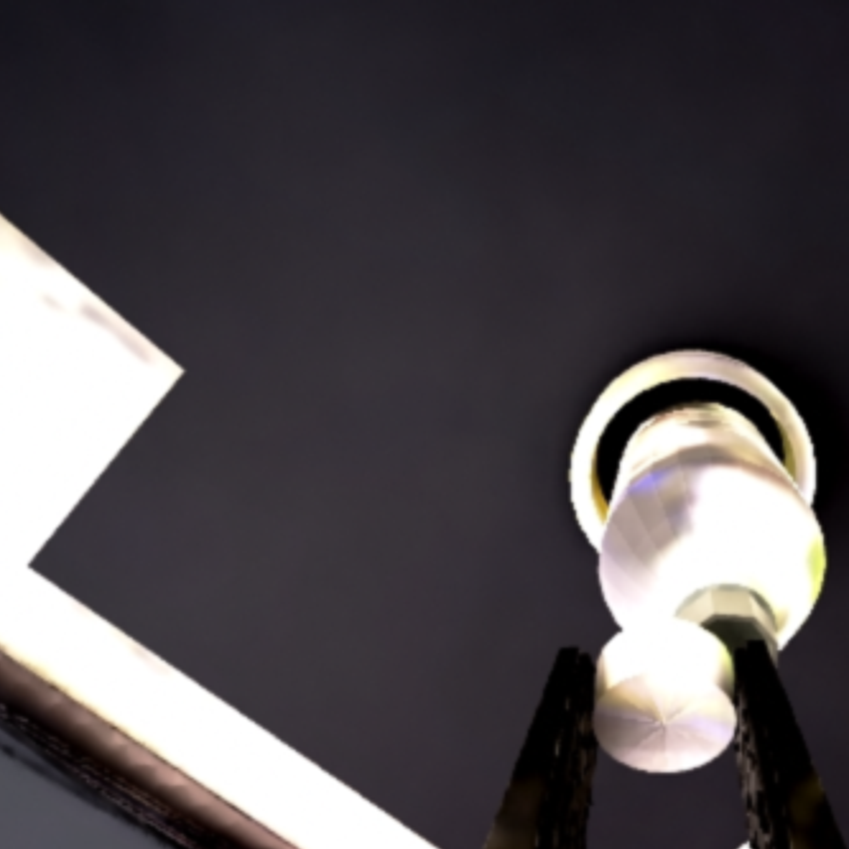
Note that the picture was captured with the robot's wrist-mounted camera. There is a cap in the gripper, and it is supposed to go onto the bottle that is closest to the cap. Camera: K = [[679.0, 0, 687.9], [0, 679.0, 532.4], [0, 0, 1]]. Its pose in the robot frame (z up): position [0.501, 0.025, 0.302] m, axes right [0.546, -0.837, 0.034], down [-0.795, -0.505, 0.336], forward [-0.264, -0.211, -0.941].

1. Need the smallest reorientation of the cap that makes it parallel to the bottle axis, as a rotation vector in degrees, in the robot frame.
[-6, 10, 0]
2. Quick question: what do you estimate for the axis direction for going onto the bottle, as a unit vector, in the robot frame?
[0.00, 0.00, -1.00]
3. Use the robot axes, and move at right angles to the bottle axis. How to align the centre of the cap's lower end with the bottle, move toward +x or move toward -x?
+x
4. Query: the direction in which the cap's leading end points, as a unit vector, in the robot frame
[0.18, 0.10, -0.98]
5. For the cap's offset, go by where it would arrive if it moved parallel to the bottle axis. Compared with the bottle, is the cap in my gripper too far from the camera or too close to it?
It's too close to the camera.
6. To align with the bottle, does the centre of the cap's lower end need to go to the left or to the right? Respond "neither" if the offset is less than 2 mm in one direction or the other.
right
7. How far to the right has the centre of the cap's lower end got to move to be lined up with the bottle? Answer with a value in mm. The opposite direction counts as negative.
14
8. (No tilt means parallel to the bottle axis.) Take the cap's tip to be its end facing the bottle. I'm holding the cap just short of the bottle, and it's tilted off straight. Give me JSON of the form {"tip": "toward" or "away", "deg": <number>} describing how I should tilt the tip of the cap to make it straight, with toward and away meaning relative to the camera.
{"tip": "away", "deg": 12}
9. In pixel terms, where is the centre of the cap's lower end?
(665, 666)
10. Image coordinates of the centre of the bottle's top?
(728, 658)
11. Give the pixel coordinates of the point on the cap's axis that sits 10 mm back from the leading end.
(664, 700)
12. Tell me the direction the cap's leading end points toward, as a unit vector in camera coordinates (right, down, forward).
[-0.02, -0.52, 0.85]
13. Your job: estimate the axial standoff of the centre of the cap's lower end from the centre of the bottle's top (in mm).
6
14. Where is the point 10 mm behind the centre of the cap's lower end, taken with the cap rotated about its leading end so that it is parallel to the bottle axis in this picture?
(665, 692)
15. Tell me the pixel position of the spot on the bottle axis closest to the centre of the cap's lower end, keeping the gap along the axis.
(731, 672)
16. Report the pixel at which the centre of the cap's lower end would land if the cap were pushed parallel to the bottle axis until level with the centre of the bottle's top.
(665, 652)
